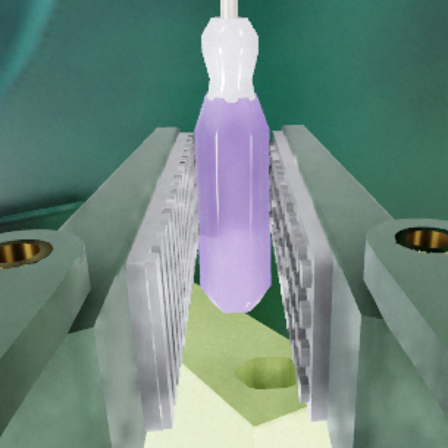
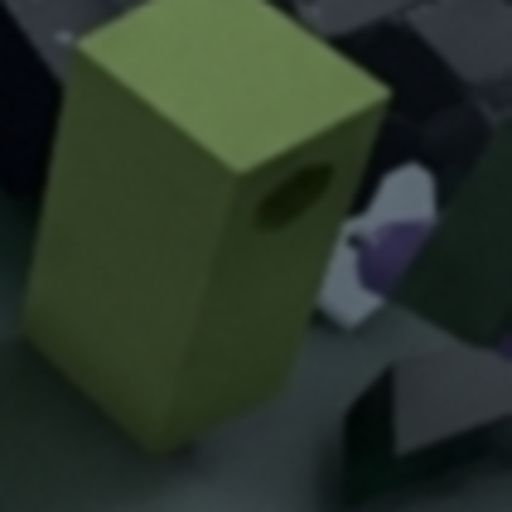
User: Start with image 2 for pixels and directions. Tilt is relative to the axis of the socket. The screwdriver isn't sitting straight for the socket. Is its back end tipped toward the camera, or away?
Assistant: Toward
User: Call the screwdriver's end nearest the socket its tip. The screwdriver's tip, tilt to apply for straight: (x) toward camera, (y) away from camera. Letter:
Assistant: x
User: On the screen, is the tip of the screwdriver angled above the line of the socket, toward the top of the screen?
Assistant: No
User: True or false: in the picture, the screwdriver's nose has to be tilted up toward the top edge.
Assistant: True
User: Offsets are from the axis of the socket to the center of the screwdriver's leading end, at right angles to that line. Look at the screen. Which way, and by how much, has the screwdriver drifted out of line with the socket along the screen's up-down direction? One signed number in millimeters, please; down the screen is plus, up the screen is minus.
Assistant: -3.0 mm
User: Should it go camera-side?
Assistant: Yes.
